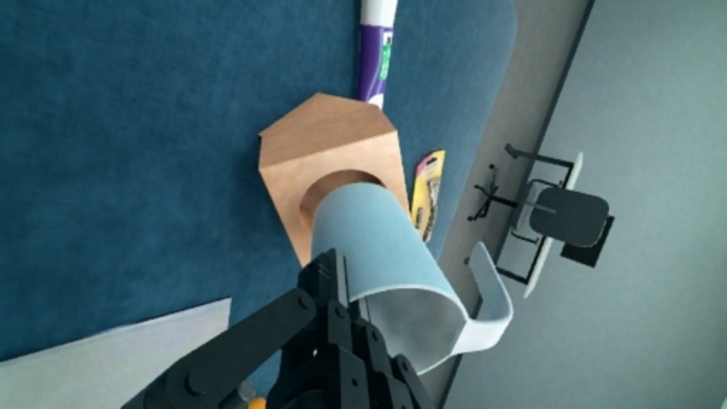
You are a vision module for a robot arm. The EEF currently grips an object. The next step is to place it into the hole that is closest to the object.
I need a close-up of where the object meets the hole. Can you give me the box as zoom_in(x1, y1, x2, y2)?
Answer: zoom_in(170, 119, 460, 409)
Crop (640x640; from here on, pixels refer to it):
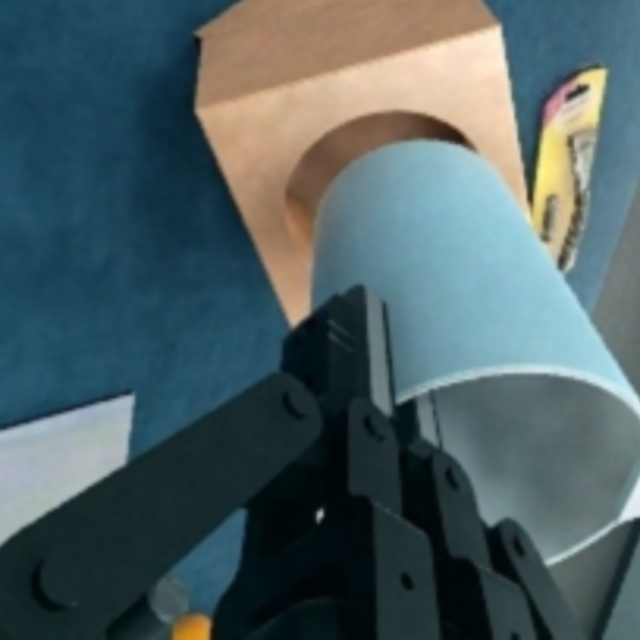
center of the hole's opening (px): (388, 202)
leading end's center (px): (413, 221)
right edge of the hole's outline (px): (486, 172)
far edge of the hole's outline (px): (411, 276)
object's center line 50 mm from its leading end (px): (440, 328)
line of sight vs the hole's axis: 36 deg
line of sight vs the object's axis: 38 deg
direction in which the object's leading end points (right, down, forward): [-0.17, -0.56, 0.81]
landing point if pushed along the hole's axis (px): (406, 199)

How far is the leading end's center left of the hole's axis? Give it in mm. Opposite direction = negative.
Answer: -6.1

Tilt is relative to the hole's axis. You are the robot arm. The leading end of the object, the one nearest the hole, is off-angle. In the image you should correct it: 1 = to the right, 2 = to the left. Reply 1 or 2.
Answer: 2

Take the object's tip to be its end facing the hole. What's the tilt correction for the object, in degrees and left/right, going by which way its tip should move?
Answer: 2° left
